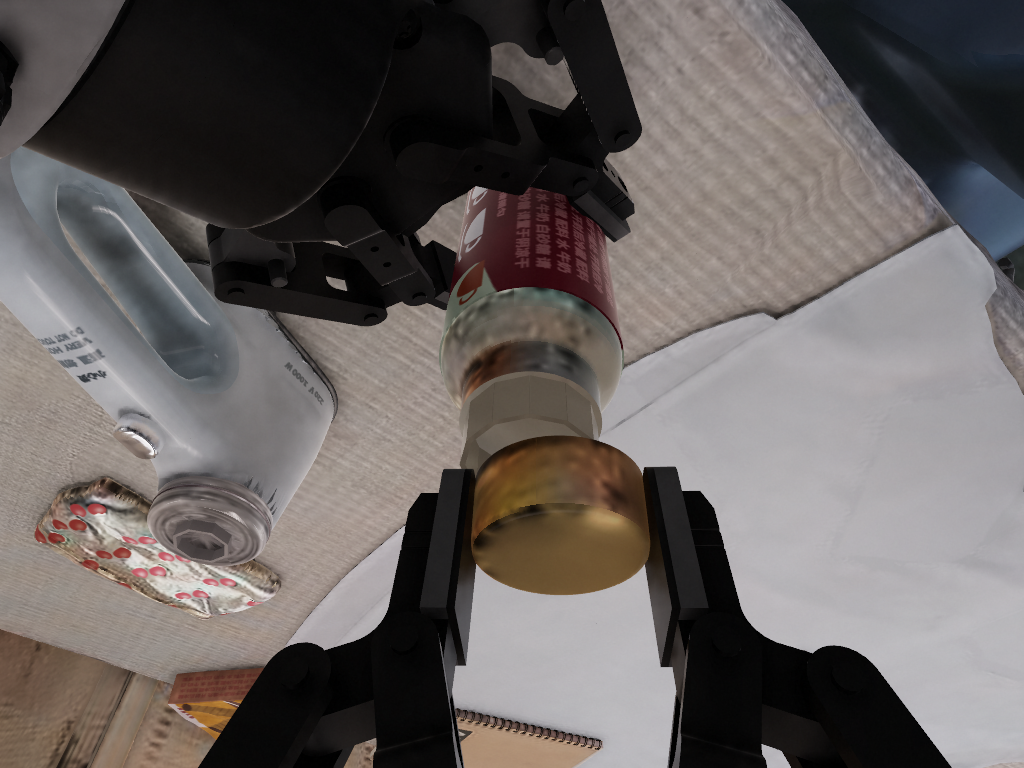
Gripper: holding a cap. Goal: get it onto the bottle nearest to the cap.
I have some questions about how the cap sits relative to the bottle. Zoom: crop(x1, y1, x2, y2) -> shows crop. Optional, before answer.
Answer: crop(380, 240, 760, 620)
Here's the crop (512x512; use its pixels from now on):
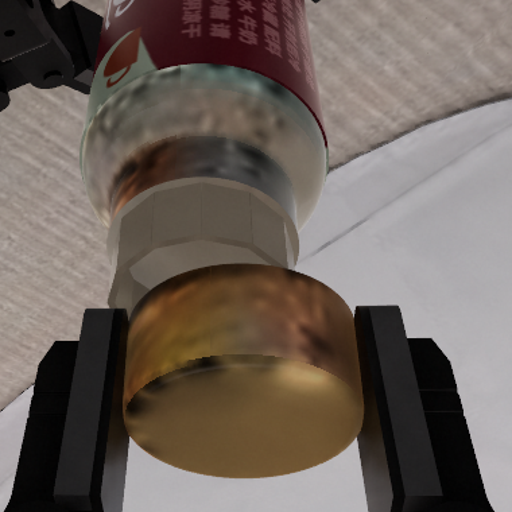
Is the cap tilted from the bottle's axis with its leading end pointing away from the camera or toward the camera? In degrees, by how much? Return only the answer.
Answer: Toward, 5°
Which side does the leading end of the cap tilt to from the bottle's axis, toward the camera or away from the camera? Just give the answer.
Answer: Toward
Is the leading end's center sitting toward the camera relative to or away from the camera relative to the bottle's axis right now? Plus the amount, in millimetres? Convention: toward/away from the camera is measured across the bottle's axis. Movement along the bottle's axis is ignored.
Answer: Away, 1.9 mm
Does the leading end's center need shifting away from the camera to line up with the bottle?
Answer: No
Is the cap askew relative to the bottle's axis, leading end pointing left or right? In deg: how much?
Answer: Right, 1°
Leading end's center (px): (240, 333)
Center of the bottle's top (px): (202, 302)
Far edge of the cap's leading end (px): (240, 392)
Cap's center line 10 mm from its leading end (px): (241, 381)
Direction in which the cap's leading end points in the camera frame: [0.03, -0.73, 0.69]
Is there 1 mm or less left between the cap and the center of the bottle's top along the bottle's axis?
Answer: No
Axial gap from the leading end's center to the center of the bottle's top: 5.7 mm
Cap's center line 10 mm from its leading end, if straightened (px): (242, 378)
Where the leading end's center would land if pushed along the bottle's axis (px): (239, 309)
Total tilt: 5°
